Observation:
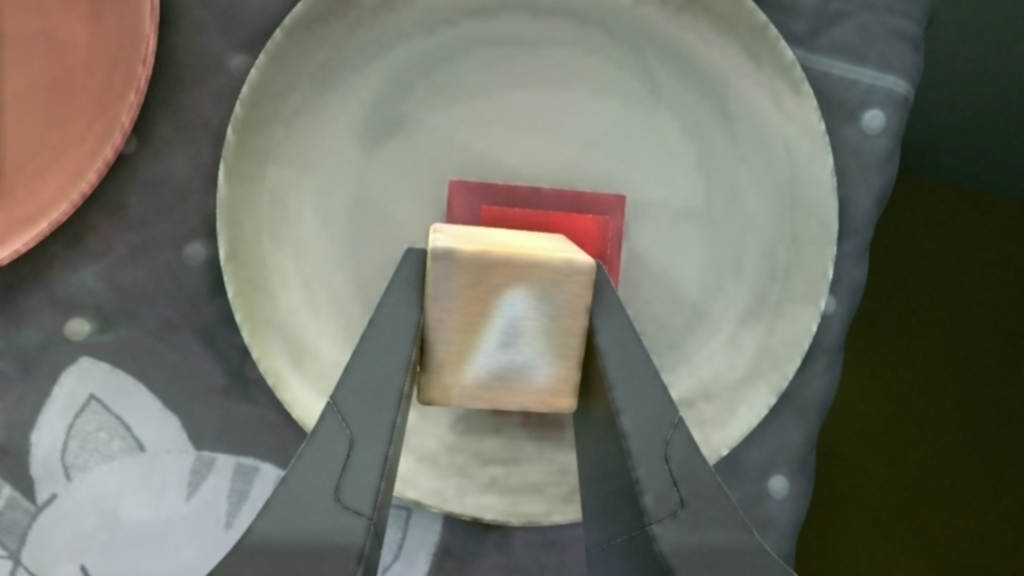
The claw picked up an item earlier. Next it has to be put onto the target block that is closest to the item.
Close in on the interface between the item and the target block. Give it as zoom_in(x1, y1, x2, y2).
zoom_in(300, 80, 750, 530)
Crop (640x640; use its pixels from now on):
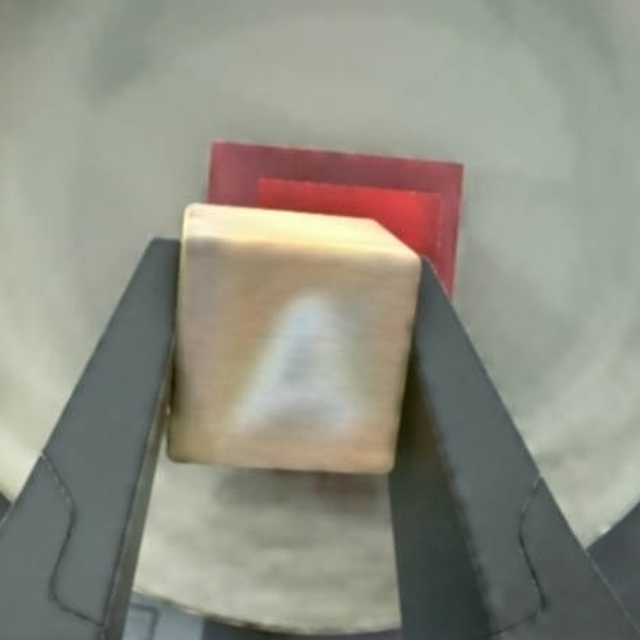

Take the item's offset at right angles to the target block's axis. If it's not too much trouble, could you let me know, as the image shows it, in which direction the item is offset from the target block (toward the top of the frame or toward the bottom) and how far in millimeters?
Toward the bottom of the frame, 4 mm

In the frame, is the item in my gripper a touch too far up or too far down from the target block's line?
down

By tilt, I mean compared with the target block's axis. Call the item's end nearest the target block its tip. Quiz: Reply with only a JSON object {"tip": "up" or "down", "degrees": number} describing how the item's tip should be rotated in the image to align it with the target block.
{"tip": "down", "degrees": 12}

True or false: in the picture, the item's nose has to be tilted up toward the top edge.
False

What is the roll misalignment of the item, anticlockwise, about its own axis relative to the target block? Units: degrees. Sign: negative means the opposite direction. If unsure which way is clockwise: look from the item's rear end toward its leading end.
0

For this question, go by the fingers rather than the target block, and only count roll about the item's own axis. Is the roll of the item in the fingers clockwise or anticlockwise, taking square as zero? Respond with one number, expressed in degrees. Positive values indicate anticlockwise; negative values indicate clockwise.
-1

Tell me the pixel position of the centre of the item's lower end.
(273, 304)

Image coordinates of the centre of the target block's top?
(344, 278)

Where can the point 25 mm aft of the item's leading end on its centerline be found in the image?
(290, 352)

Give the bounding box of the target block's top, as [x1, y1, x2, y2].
[243, 177, 444, 378]

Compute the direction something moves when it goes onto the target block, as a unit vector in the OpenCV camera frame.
[-0.04, -0.03, 1.00]

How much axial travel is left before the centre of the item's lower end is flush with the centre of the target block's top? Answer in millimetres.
Hard to tell when looking along the axis: about 0 to 11 mm. A look from the side would settle it.

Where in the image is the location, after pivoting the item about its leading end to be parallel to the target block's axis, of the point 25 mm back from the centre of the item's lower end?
(275, 312)

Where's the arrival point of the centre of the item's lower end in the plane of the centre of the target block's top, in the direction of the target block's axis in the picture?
(273, 302)
